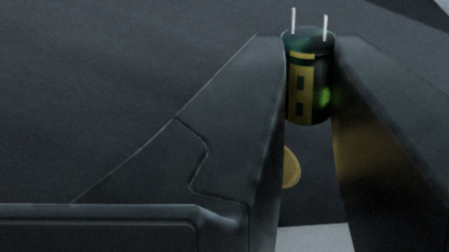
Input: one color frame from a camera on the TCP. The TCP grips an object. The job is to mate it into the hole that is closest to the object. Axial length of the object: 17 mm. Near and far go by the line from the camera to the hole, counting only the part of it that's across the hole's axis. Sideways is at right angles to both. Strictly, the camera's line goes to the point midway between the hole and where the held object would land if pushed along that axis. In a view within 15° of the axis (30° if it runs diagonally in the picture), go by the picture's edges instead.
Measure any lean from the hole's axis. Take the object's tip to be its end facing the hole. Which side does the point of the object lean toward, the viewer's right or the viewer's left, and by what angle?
The viewer's right, 23°

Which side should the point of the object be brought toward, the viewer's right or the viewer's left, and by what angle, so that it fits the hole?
The viewer's left, 23°

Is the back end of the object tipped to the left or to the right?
left

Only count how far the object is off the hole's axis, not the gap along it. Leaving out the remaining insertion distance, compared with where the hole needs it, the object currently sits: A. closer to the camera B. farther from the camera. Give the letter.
A

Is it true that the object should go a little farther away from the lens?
Yes

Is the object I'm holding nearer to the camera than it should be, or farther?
It's nearer than it should be.
